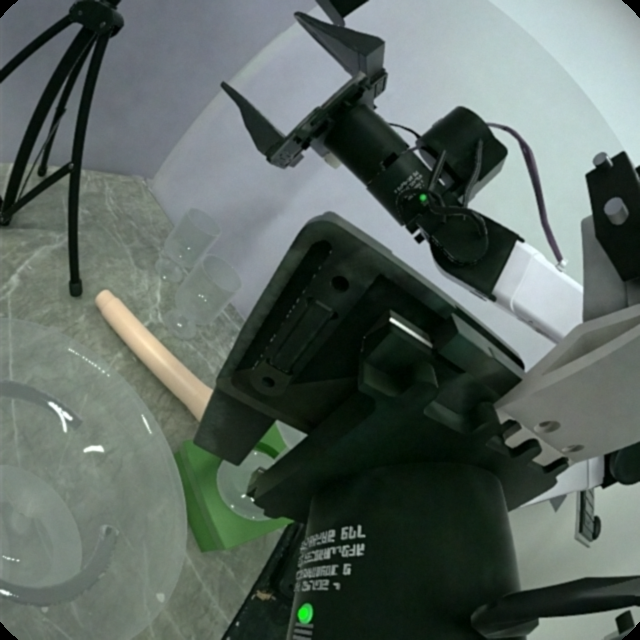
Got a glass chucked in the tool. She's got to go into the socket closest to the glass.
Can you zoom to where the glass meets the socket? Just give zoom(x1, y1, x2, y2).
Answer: zoom(160, 390, 320, 550)
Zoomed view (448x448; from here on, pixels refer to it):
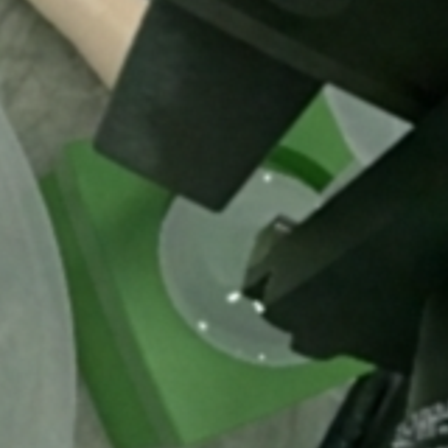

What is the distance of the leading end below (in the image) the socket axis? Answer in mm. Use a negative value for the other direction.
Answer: +12.1

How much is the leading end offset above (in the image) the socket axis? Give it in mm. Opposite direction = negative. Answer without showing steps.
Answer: -12.1

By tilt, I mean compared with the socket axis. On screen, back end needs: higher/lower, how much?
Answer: Lower, 8.4°

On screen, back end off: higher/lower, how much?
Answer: Higher, 8.4°

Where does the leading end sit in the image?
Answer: [262, 266]

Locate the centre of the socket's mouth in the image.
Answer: [268, 239]

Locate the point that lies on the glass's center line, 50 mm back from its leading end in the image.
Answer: [325, 206]

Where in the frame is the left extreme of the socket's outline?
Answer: [163, 214]

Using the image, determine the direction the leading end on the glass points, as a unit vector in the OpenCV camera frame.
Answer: [-0.51, 0.72, 0.48]

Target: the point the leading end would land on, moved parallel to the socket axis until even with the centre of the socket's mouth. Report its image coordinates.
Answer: [254, 270]
